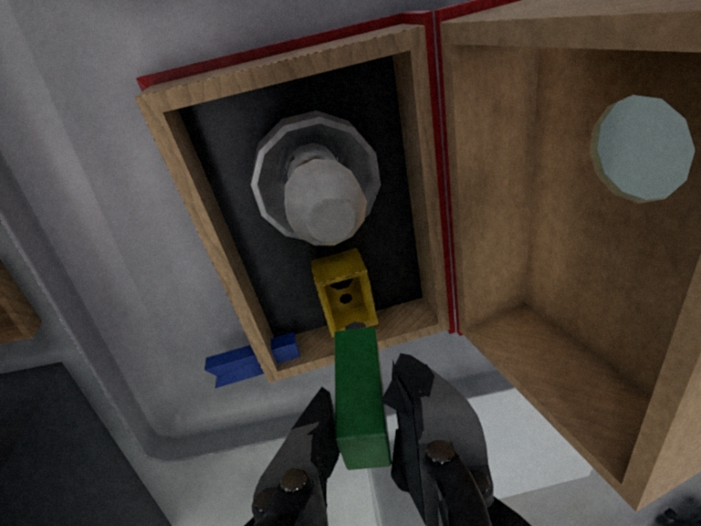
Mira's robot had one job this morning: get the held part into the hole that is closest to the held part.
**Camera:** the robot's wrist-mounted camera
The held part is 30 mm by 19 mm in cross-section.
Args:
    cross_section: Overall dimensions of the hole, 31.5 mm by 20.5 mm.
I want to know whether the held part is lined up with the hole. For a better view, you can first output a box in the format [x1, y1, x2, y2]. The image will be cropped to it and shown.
[180, 210, 490, 520]
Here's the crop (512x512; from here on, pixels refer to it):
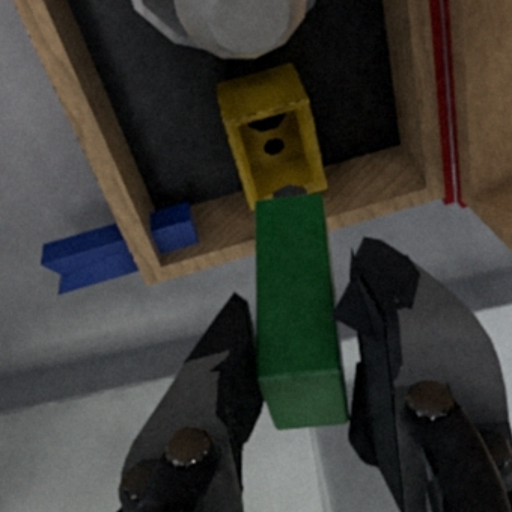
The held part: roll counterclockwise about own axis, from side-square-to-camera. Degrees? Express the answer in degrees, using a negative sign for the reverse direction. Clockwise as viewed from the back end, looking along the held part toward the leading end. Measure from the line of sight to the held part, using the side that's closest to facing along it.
5
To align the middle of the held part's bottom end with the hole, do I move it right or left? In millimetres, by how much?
0 mm
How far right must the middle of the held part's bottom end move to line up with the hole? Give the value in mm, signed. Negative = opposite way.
0
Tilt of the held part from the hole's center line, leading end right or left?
right
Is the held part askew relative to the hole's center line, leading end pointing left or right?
right
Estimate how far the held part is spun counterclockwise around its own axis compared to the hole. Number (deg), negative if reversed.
-3
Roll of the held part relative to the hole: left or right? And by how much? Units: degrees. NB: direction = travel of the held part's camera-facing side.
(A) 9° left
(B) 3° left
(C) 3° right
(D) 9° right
C
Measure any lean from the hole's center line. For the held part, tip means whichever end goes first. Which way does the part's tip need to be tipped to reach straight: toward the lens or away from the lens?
Away from the lens, by 8°.
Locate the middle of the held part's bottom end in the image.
x=292, y=206
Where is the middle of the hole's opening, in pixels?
x=278, y=157
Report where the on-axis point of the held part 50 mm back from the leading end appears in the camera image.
x=303, y=376
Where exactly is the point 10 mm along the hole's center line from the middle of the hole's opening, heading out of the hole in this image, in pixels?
x=284, y=177
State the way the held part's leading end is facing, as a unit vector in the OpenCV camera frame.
[-0.04, -0.67, 0.74]
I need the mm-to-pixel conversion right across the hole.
3.1
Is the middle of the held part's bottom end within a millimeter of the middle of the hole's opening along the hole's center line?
no
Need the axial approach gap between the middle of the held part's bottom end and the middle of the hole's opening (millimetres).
23 mm
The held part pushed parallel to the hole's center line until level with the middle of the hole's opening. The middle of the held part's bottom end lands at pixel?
x=277, y=158
